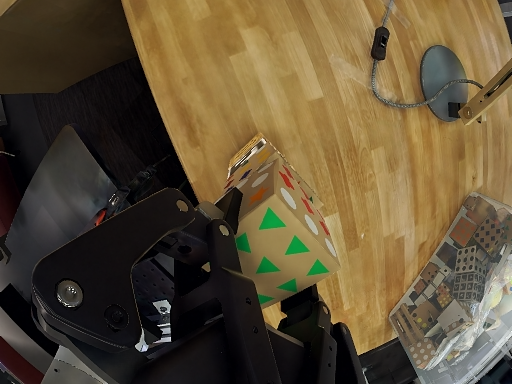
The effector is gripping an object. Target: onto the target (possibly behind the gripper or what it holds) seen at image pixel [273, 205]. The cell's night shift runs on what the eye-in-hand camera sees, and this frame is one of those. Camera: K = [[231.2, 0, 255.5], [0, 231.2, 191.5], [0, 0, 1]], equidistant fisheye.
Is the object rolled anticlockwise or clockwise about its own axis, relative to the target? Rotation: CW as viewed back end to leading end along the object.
Clockwise

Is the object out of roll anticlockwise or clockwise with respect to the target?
Clockwise

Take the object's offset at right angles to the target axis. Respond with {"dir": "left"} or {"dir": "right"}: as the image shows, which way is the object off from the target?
{"dir": "left"}

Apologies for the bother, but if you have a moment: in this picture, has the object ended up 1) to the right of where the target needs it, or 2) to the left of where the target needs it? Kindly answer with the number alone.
2

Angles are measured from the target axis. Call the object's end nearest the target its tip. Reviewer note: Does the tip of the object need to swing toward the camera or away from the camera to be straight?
The tip needs to swing 4° away from the camera.

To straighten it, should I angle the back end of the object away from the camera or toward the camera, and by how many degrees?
Toward the camera, 4 degrees
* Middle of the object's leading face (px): [268, 210]
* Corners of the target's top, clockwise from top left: [218, 205], [276, 150], [325, 204], [270, 251]
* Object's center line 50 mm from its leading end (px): [267, 258]
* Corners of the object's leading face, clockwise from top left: [212, 202], [277, 155], [323, 217], [261, 253]
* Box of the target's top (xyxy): [218, 150, 325, 251]
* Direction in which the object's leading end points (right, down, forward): [0.06, -0.43, 0.90]
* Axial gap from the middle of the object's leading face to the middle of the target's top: 7.6 mm
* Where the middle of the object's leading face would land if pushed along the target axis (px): [267, 206]
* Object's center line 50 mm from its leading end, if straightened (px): [279, 249]
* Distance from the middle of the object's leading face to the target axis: 4.3 mm
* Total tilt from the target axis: 9 degrees
